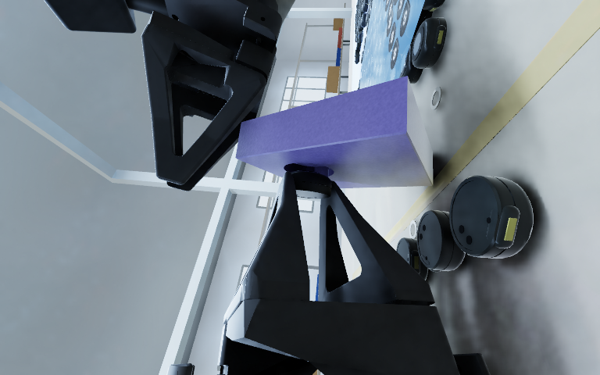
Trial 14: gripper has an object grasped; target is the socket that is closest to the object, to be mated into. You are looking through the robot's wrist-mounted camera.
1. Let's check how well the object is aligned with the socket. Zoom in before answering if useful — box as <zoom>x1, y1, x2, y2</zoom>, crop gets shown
<zoom>250, 120, 350, 220</zoom>
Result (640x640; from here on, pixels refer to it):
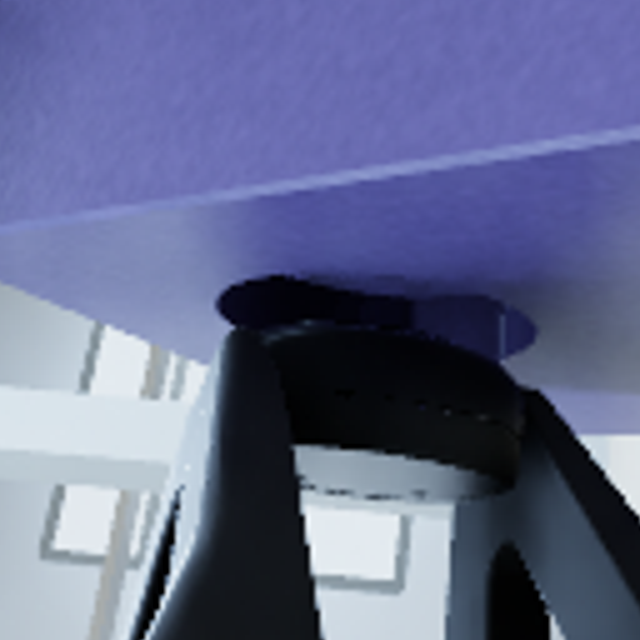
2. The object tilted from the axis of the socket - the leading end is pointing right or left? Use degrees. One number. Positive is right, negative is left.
1
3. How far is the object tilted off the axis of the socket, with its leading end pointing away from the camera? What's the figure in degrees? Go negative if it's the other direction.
-1
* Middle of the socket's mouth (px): [377, 324]
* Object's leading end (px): [373, 347]
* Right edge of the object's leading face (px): [508, 362]
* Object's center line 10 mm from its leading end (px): [361, 449]
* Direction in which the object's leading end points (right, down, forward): [0.12, -0.98, 0.18]
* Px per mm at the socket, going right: 10.4
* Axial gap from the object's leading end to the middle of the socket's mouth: 2 mm
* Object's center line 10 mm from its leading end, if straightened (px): [362, 449]
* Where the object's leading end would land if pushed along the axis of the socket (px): [375, 324]
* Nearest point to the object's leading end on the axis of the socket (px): [375, 346]
